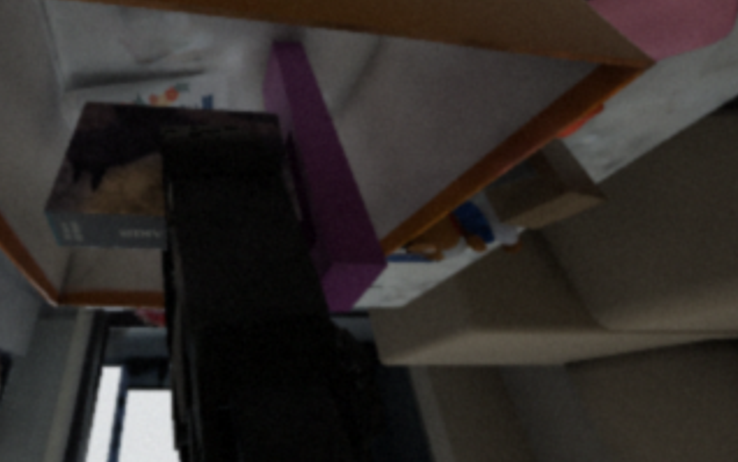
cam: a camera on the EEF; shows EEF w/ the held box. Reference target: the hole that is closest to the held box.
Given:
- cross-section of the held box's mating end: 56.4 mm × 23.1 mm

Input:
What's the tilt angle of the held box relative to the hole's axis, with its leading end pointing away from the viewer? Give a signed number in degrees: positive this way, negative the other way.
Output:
1
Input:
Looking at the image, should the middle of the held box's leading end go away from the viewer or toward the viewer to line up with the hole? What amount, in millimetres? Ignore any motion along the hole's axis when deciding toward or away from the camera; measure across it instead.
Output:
Can't tell exactly from this view: somewhere between 1.0 mm toward and 14.0 mm away. I'd look again from closer, or from another side.
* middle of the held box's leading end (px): (282, 176)
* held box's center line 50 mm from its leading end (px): (163, 171)
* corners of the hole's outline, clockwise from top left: (290, 128), (317, 239), (299, 272), (278, 163)
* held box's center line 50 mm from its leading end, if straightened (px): (163, 169)
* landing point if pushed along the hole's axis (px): (297, 177)
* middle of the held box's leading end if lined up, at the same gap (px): (279, 193)
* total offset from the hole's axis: 8.1 mm
